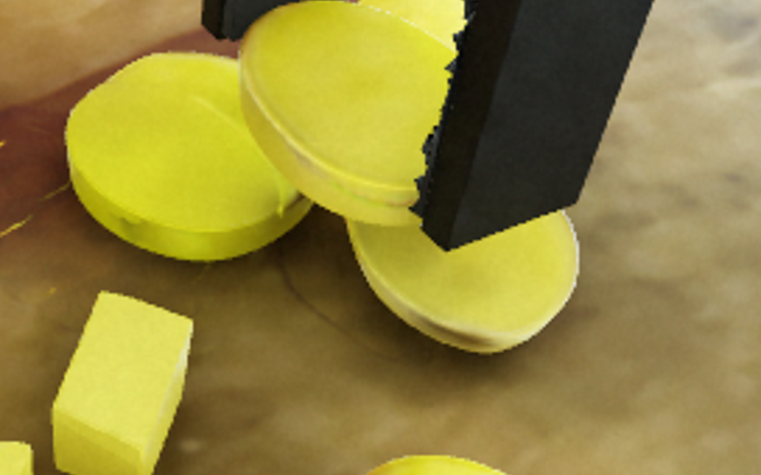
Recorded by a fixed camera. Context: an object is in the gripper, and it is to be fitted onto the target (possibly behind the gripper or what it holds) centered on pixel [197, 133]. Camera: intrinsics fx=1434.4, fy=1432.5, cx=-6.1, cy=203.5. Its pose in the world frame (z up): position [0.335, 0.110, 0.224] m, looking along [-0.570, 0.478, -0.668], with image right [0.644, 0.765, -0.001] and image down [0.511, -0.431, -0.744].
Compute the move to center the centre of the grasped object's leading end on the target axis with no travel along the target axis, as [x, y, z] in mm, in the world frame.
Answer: [-34.2, -4.5, 0.0]
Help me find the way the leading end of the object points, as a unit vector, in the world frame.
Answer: [0.01, 0.00, -1.00]
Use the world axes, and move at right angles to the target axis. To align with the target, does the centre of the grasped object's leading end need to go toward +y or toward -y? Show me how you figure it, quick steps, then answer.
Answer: Move to the right ≈ -30.3 mm, along [0.81, 0.59, 0.00]
Move further from the camera ≈ 16.5 mm, along [-0.59, 0.81, 0.00]
y: -30.3 × 0.59 + 16.5 × 0.81 = -4.5 mm
Answer: -y
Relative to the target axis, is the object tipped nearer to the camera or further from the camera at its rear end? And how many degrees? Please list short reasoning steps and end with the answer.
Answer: Leading end at [357, 128]
10 mm back along its center line: [366, 85]
If it were straight, that would be at [366, 85]
The difference has a component of 0.3 px further from the camera
At about 3.25 px/mm, that's 0.3 / 3.25 = 0.1 mm
Its rear end leans asin(0.1 / 10) = 1° that way, so its leading end points nearer to the camera
Answer: Further, 1°
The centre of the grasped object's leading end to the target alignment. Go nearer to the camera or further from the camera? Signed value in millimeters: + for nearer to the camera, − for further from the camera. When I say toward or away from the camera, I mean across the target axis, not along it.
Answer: -16.5
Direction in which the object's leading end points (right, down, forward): [0.01, 0.75, 0.66]
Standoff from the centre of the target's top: 20.0 mm
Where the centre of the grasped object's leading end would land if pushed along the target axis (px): [340, 208]
